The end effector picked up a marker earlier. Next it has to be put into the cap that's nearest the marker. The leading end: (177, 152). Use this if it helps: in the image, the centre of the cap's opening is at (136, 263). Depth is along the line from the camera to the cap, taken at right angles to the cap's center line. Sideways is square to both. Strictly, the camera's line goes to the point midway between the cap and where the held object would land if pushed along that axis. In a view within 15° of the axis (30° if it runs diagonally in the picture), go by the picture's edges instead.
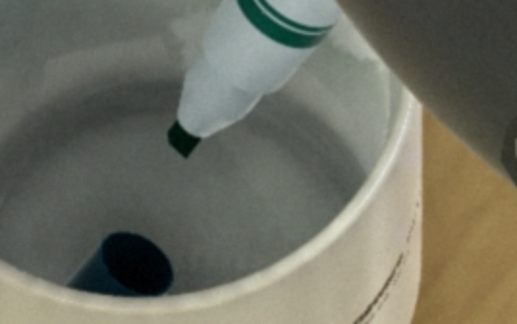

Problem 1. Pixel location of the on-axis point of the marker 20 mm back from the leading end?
(235, 76)
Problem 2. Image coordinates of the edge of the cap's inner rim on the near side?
(121, 285)
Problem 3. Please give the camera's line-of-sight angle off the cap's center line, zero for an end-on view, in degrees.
48 deg
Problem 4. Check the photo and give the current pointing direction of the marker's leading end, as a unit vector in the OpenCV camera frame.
[-0.49, 0.61, 0.63]
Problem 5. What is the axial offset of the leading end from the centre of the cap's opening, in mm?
22 mm
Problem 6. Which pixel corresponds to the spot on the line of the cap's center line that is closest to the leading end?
(194, 185)
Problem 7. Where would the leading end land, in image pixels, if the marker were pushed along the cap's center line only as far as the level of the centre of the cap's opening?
(120, 230)
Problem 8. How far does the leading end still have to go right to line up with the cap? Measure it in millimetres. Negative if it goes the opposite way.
5
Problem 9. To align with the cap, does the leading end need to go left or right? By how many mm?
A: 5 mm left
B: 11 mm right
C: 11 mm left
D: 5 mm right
D
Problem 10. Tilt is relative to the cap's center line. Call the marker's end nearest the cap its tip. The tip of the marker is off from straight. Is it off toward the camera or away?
toward
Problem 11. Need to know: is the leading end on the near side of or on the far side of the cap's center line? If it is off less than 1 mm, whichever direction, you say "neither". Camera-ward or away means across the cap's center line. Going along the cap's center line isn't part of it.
Far side
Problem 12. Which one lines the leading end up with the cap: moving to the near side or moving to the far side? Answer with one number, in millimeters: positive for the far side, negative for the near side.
-4
